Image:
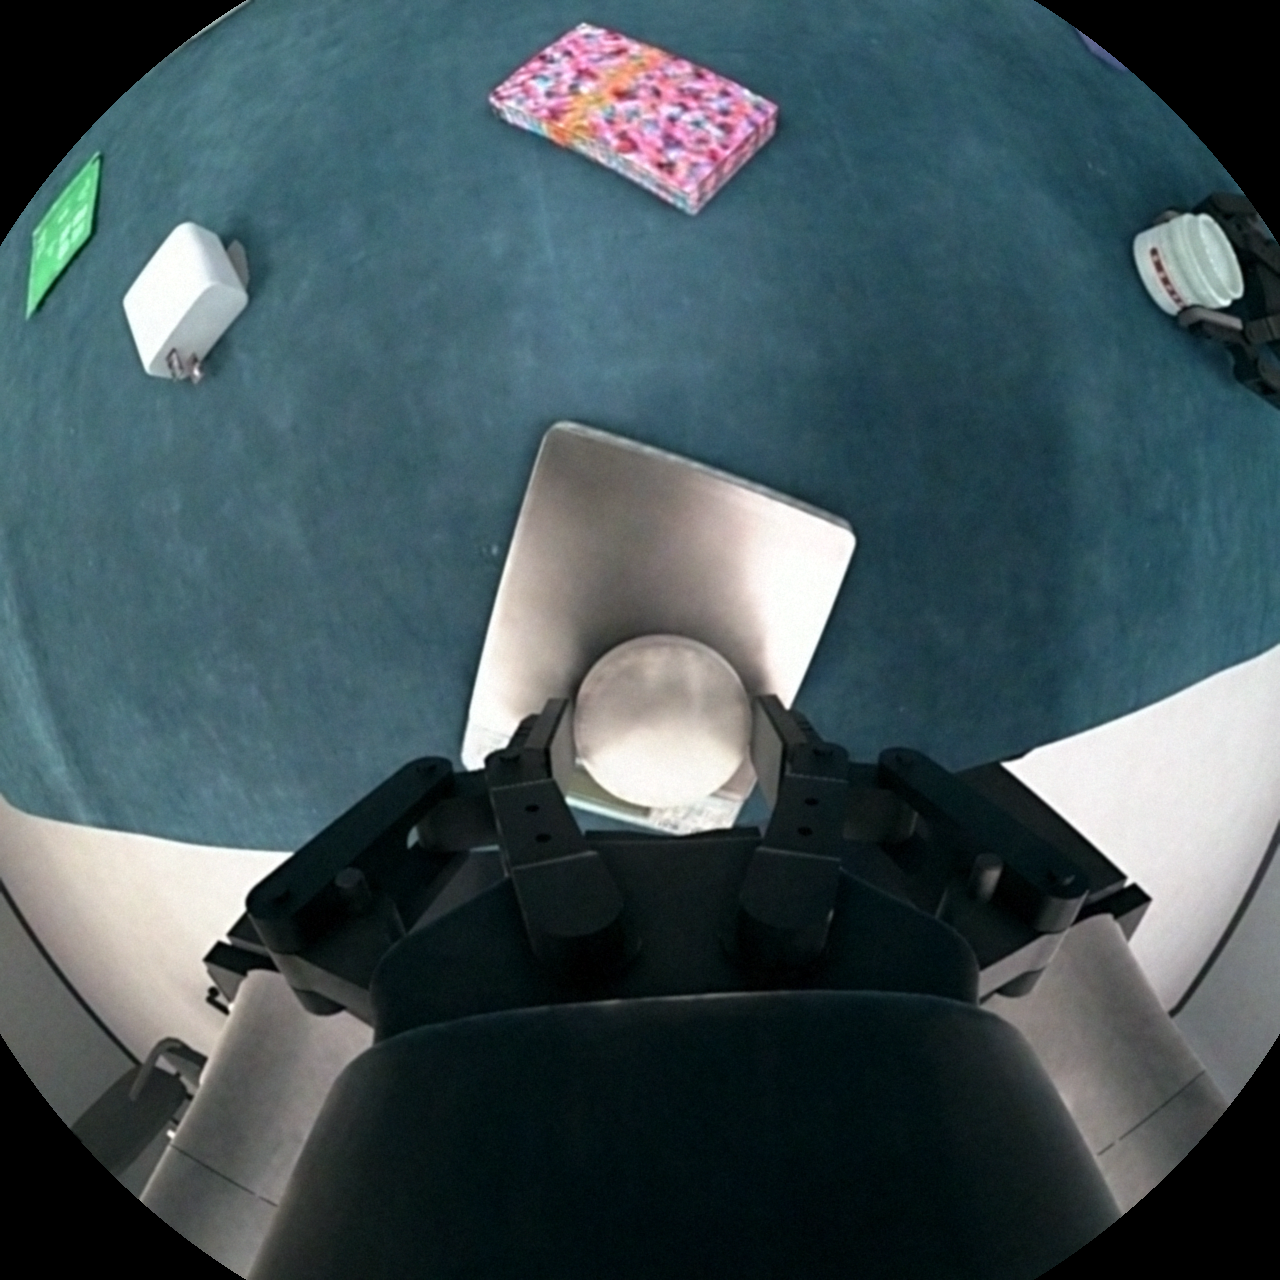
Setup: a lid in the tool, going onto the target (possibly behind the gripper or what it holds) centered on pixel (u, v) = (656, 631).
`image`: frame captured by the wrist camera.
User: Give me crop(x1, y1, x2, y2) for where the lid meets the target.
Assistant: crop(320, 320, 1040, 1040)
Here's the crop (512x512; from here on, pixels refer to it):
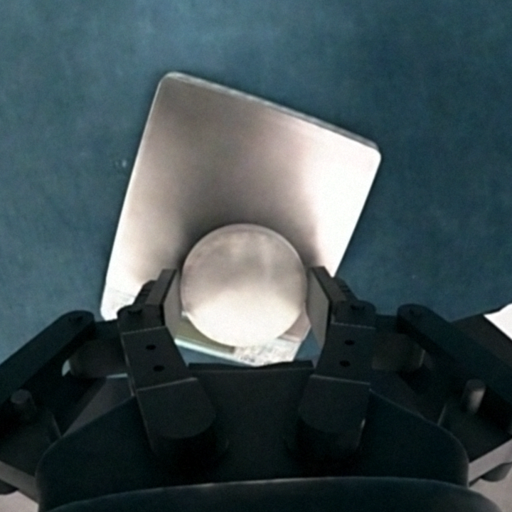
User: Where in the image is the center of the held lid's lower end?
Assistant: [243, 283]
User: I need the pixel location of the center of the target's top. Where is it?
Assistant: [239, 221]
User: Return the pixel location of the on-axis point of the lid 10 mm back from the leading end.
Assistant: [244, 292]
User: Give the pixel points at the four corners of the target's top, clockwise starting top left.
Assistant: [161, 72], [384, 152], [302, 345], [103, 286]
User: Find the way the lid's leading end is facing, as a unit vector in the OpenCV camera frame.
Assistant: [0.00, -0.24, 0.97]
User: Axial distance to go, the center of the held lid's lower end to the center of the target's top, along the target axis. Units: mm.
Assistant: Hard to tell from nearly end-on: probably 0 to 15 mm. A side view would help.
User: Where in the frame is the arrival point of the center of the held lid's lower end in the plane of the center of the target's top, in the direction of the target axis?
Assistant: [243, 282]
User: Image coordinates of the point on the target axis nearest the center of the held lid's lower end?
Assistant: [239, 222]
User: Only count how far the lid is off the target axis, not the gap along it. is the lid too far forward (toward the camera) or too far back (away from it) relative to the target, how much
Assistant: too far back, 28.4 mm
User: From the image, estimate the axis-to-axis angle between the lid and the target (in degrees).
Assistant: 1°
